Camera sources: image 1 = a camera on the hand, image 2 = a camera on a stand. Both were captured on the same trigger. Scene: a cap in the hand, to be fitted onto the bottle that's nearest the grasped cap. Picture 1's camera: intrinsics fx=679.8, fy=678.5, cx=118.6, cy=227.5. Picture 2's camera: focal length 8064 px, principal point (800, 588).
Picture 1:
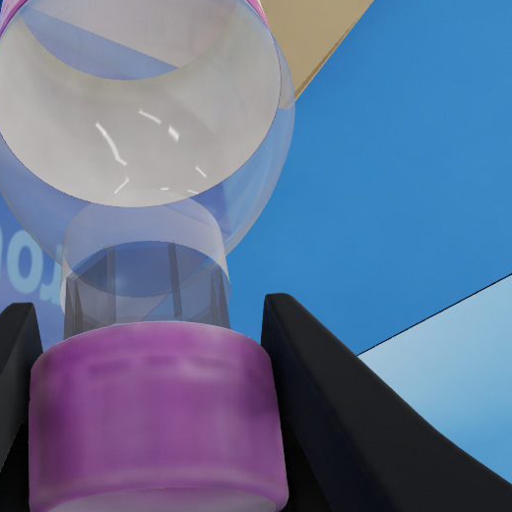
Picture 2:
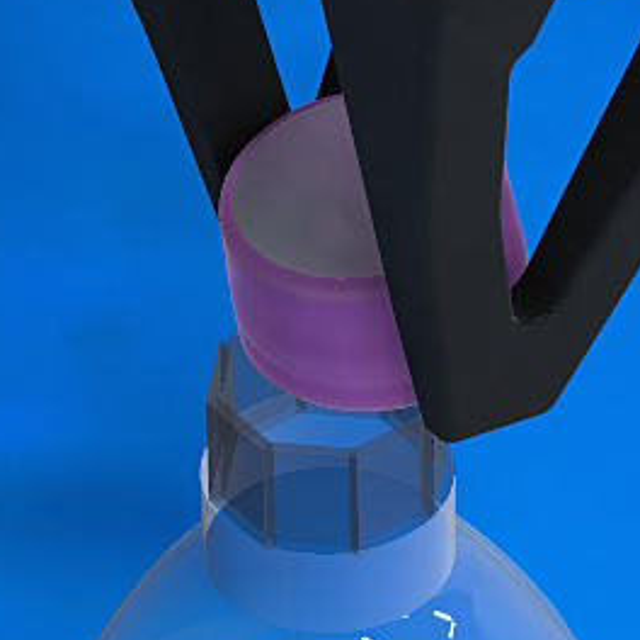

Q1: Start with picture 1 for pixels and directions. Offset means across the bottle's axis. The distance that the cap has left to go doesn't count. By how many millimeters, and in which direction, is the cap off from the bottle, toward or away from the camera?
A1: 7.6 mm toward the camera
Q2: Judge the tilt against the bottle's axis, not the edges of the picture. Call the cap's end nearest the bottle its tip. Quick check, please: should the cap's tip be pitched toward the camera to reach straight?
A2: No
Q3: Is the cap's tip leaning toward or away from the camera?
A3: It's leaning toward the camera.
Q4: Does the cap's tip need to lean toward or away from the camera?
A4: It needs to lean away from the camera.
